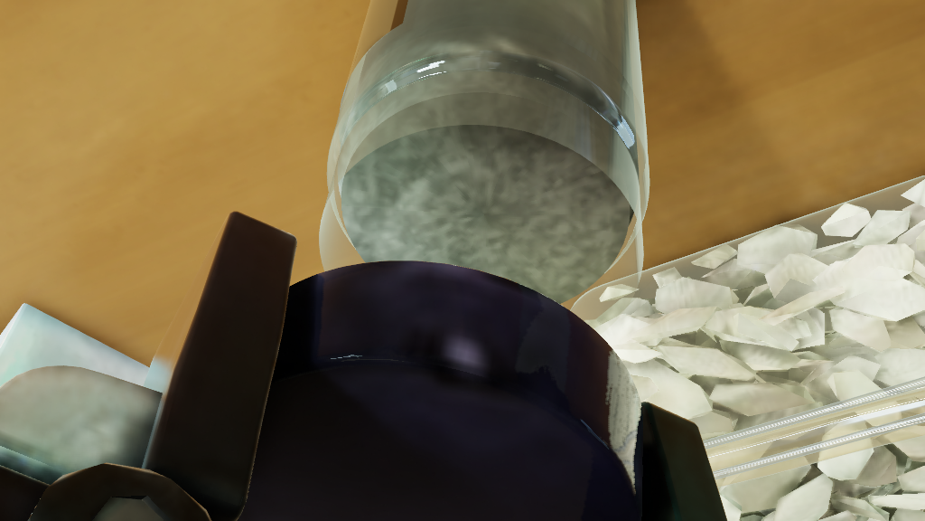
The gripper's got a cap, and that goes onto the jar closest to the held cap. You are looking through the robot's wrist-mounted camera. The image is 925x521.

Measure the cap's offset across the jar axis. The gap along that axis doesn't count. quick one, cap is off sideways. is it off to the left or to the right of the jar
to the left

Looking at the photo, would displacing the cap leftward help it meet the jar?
No

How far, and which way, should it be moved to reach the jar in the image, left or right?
3 mm right

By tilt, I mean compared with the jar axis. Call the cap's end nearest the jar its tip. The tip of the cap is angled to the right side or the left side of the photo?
It is angled to the right side.

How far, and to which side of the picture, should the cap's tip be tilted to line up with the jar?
3° to the left

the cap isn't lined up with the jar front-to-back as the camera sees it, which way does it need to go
forward, toward the camera

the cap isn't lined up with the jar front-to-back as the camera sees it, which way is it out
back, away from the camera

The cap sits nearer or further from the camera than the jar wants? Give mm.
Further, 3 mm.
